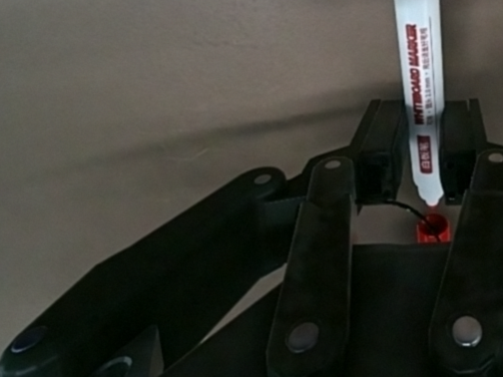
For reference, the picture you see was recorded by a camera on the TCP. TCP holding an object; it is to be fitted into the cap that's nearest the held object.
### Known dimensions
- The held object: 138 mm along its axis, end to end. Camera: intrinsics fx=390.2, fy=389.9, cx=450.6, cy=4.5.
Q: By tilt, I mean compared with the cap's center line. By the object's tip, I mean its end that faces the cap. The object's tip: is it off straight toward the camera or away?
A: Away, by 15°.
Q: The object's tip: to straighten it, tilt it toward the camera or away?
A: Toward, by 15°.
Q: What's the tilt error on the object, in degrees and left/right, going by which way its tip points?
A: 2° right
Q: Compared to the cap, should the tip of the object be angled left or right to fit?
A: Left.
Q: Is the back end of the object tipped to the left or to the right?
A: left
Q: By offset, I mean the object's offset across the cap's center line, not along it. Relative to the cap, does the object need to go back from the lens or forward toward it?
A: Back from the lens, 1.5 mm.
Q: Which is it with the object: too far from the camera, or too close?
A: Too close to the camera, 1.5 mm.
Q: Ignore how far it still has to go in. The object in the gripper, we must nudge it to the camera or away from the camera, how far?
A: Away from the camera, 1.5 mm.
